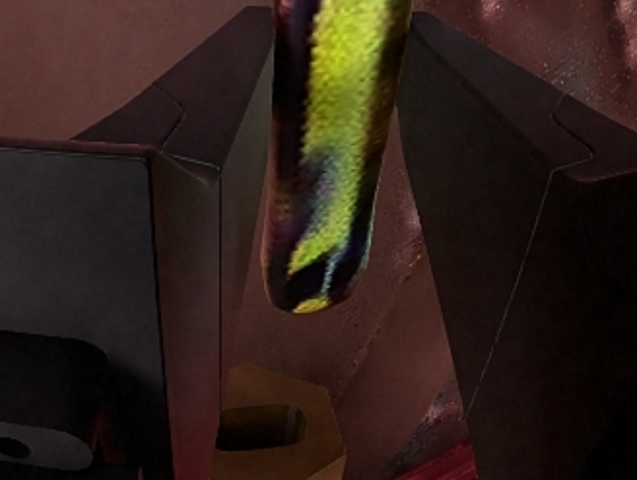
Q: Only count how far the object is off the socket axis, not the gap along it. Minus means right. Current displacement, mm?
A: -7.5 mm

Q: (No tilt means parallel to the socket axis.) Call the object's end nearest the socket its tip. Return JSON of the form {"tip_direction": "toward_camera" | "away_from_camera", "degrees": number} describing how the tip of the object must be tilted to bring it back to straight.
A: {"tip_direction": "toward_camera", "degrees": 15}

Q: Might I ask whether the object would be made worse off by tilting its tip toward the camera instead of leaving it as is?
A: No

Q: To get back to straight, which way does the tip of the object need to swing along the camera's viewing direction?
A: Toward the camera

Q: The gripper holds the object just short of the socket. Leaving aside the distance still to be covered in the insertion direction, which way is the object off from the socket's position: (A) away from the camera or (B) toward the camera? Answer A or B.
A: A

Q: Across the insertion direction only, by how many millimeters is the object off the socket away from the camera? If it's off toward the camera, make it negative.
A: +14.9 mm
